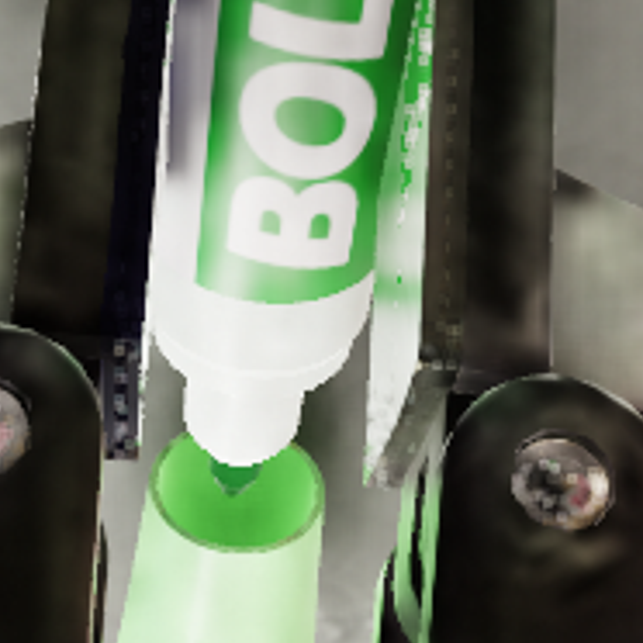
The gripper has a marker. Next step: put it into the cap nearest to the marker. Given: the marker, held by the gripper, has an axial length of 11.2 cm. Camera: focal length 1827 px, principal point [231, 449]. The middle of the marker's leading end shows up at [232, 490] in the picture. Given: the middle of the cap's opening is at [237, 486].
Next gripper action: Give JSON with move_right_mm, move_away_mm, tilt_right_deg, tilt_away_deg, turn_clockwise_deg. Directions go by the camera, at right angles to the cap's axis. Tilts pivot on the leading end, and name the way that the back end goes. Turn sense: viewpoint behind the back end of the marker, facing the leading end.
{"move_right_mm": 0.4, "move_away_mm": 1.9, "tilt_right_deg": 0, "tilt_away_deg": 0, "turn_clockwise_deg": 0}
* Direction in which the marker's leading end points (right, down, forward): [-0.08, 0.67, 0.74]
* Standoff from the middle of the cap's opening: 2 mm
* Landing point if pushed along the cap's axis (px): [230, 502]
